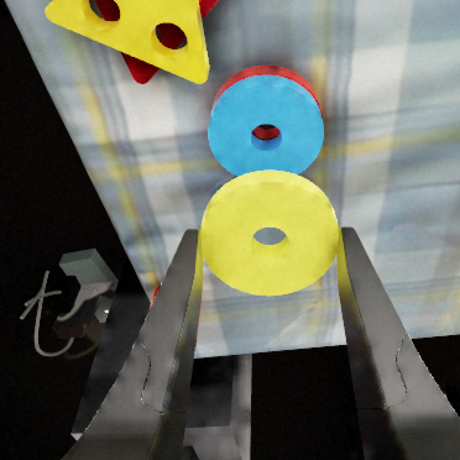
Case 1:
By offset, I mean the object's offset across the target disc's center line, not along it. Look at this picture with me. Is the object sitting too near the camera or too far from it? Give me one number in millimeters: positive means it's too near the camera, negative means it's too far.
-10.9 mm
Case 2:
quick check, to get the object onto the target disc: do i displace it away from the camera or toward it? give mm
toward the camera, 10.9 mm
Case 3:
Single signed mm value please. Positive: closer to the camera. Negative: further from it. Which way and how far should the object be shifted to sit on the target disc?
10.9
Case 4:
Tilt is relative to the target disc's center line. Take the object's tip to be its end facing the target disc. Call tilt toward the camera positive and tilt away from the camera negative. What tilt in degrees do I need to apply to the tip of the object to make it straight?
+11°
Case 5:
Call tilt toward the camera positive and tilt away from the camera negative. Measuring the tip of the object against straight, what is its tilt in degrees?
-11°
